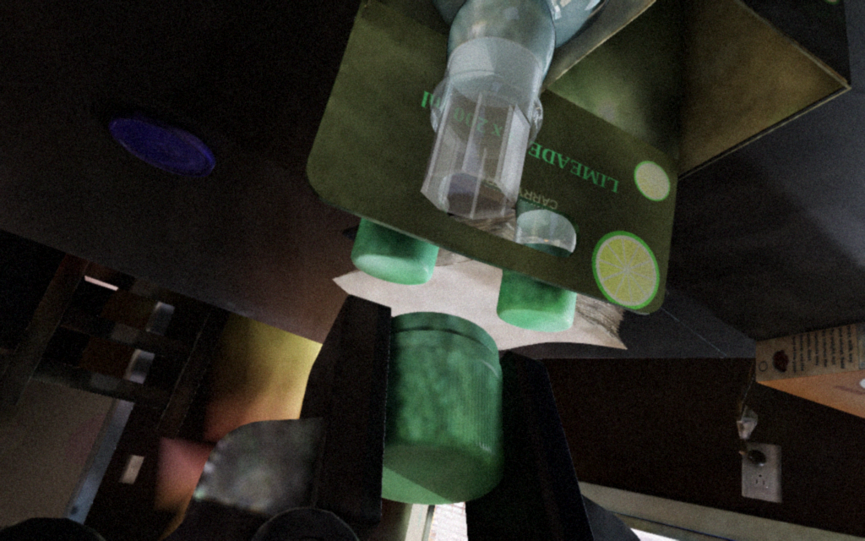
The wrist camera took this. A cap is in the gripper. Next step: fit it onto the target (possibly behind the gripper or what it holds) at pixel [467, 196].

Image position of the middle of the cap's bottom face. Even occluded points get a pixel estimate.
[430, 354]

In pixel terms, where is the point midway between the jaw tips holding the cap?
[426, 363]

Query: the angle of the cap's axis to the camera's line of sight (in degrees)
55

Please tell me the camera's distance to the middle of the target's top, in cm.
10.9 cm

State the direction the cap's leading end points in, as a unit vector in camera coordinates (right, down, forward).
[0.05, -0.72, 0.70]

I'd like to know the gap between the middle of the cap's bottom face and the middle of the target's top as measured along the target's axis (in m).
0.0346

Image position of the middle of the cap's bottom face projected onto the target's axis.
[431, 356]

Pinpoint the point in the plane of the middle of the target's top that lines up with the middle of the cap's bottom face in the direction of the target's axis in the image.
[466, 191]

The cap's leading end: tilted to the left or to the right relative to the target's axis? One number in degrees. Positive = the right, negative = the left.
-7

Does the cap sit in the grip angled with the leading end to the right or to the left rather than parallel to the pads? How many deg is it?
0°

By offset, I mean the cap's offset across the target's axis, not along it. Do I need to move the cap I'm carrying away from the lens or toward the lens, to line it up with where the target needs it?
I need to move it away from the lens.

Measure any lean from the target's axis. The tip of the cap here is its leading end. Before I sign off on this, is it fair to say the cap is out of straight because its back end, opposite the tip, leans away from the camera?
No

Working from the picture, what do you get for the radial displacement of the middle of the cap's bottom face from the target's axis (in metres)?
0.0020
